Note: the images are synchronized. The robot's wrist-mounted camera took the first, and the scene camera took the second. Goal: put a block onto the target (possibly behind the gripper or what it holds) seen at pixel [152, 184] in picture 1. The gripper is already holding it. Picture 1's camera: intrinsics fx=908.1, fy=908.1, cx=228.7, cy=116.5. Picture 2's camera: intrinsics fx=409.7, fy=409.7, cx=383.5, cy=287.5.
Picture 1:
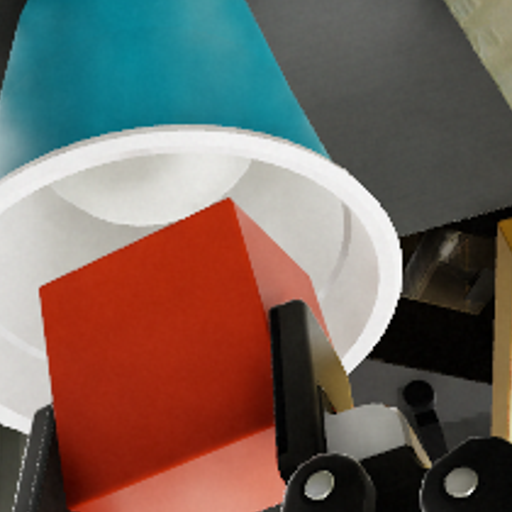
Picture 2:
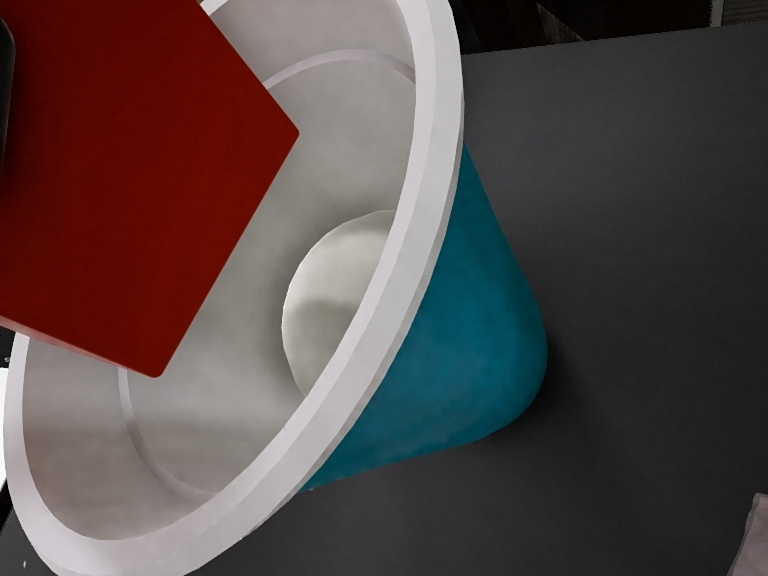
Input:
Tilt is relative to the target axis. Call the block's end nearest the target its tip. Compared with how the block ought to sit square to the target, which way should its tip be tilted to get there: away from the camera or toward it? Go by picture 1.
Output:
Away from the camera
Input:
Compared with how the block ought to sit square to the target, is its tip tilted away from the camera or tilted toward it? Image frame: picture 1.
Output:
Toward it
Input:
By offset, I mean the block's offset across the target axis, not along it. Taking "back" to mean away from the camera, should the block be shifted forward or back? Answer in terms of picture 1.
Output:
back
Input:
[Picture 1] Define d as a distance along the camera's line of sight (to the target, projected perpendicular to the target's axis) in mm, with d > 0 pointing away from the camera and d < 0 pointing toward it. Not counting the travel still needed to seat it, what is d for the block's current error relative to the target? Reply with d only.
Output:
-4.7
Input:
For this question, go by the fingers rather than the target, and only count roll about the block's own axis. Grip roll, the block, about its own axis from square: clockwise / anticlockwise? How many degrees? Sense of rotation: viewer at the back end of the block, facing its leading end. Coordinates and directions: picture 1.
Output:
1° anticlockwise
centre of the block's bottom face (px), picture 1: (181, 279)
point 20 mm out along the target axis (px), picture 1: (159, 244)
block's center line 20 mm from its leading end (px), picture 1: (202, 367)
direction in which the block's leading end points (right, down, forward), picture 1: [-0.24, -0.76, 0.60]
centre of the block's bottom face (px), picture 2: (165, 242)
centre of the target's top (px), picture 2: (324, 290)
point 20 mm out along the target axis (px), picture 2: (258, 259)
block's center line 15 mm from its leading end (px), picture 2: (80, 182)
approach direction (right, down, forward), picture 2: [0.55, 0.31, 0.78]
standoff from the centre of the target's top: 35.4 mm
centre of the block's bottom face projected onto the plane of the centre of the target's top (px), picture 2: (305, 299)
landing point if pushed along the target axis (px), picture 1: (166, 168)
